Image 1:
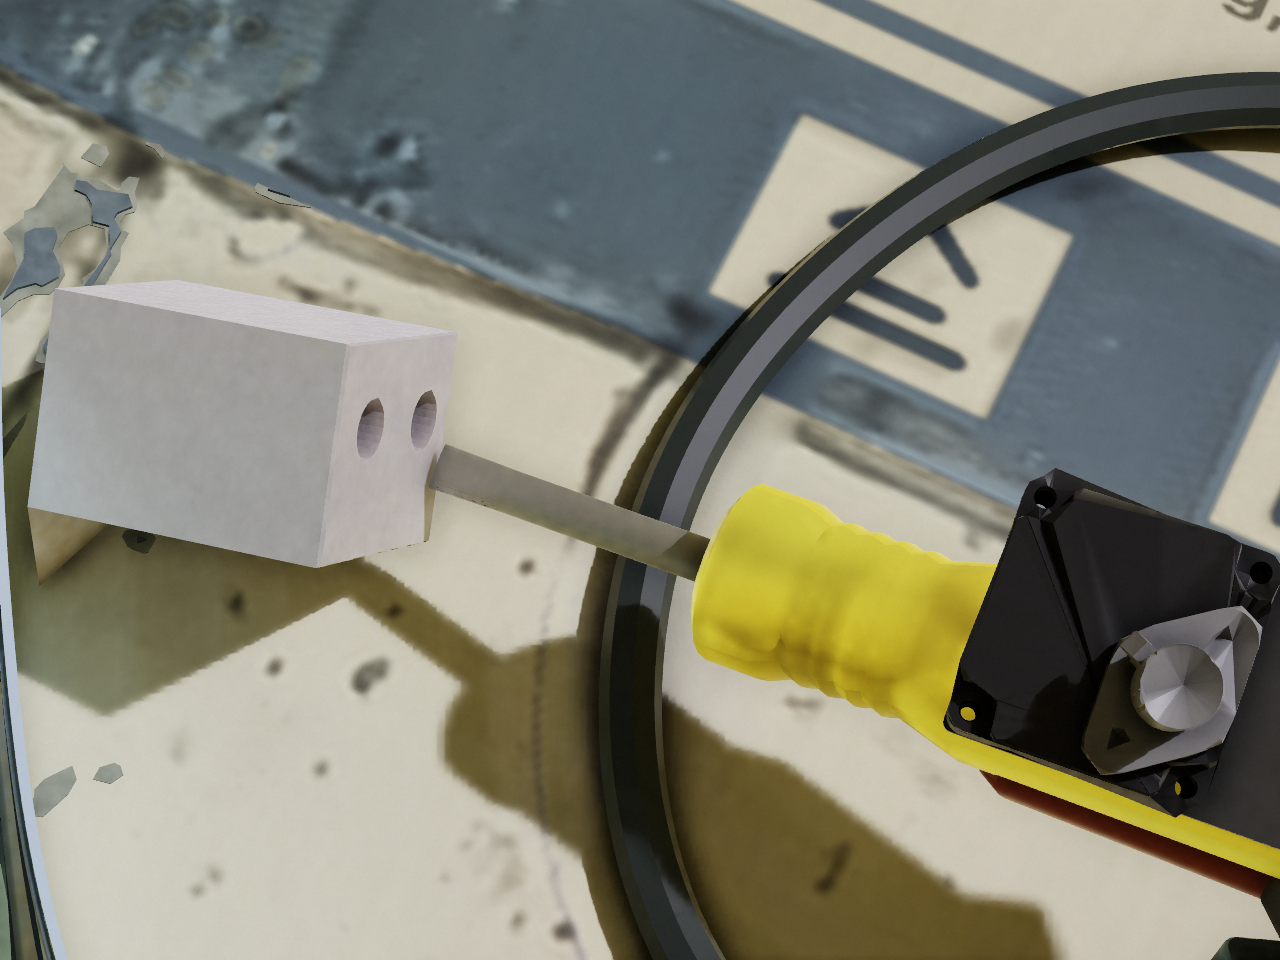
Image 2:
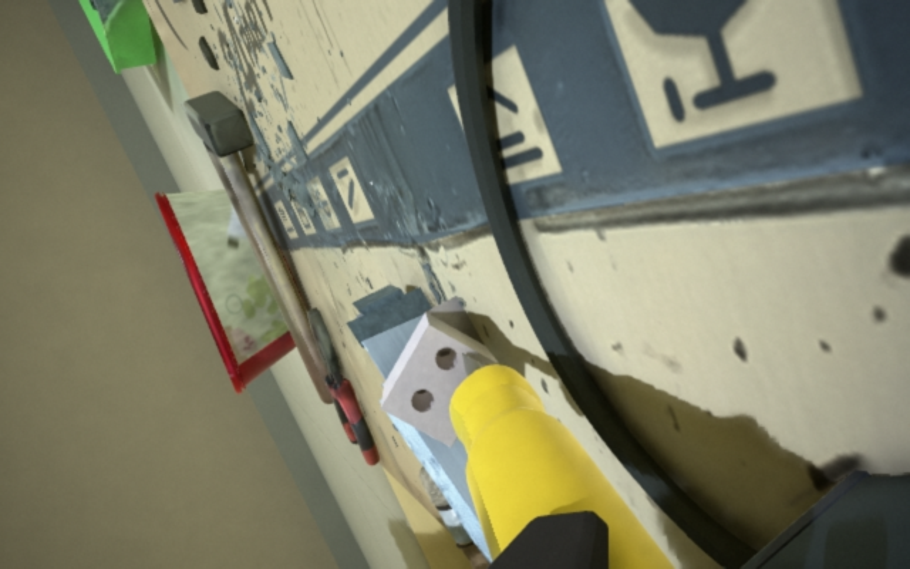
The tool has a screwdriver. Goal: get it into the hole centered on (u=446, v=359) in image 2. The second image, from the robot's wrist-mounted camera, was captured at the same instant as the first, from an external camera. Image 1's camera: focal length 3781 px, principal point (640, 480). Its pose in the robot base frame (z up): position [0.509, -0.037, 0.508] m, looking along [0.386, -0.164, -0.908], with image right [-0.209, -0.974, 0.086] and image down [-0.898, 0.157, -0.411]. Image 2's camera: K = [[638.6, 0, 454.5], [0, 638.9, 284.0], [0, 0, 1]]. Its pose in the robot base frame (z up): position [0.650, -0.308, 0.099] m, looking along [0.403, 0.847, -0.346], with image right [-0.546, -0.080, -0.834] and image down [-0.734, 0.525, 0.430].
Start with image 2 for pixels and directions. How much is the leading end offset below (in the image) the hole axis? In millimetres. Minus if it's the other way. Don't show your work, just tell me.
-0.3
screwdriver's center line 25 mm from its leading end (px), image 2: (480, 381)
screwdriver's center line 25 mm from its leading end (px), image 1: (591, 520)

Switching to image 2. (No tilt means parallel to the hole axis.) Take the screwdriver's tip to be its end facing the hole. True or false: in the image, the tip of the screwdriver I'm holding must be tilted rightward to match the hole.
True
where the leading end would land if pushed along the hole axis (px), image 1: (429, 464)
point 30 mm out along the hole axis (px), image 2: (452, 375)

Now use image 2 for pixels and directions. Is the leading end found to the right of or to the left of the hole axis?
right

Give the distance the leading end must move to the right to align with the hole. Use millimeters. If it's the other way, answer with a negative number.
-7.7

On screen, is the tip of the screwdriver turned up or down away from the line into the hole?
up

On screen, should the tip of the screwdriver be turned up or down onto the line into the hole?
down
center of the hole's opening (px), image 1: (423, 420)
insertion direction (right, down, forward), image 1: [-0.93, -0.18, 0.33]
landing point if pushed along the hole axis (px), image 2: (467, 357)
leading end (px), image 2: (467, 358)
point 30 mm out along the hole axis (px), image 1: (623, 459)
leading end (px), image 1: (437, 465)
